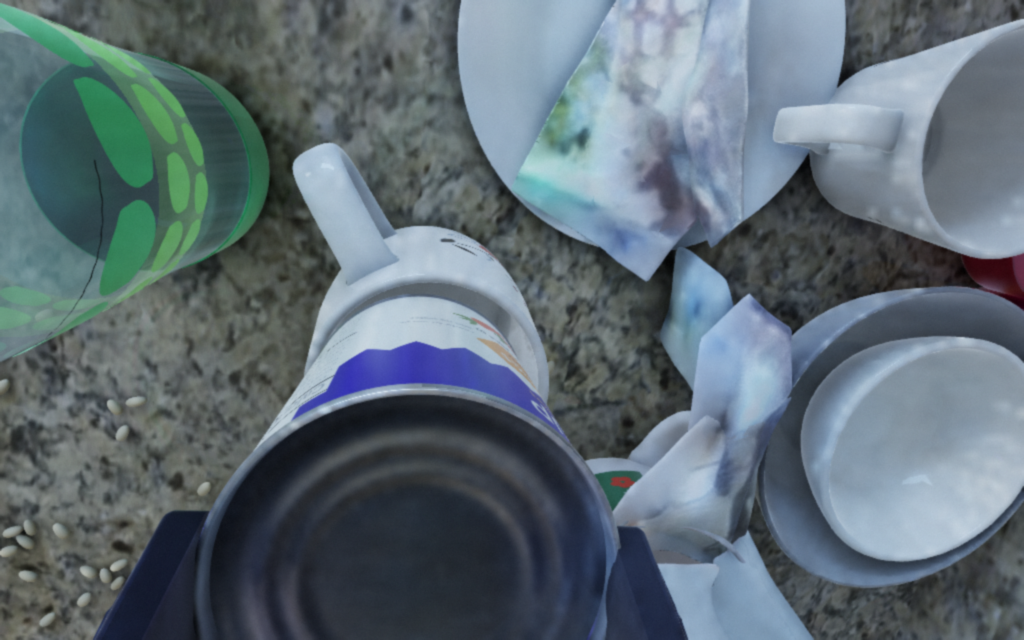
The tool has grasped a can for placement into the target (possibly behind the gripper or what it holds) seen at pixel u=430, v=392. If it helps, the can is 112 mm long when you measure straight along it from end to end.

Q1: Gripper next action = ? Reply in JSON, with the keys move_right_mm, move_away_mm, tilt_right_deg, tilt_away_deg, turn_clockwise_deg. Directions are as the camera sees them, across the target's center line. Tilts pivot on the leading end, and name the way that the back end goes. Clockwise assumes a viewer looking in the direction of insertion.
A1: {"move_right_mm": 3.9, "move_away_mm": 0.3, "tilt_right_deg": 1, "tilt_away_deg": 6, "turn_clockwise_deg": 0}
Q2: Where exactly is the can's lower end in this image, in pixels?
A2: [419, 398]
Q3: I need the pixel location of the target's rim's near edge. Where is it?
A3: [424, 281]
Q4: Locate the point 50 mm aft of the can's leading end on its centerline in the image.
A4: [418, 454]
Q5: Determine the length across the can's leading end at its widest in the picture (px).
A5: 215 px
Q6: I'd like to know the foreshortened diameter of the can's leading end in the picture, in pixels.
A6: 203 px
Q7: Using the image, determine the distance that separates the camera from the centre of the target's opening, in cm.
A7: 22.7 cm
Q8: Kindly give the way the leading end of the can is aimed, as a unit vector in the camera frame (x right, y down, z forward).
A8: [-0.14, -0.18, 0.97]
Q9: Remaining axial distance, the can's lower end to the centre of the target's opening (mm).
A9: 6 mm
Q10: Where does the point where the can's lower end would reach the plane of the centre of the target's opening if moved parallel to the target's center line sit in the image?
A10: [419, 392]
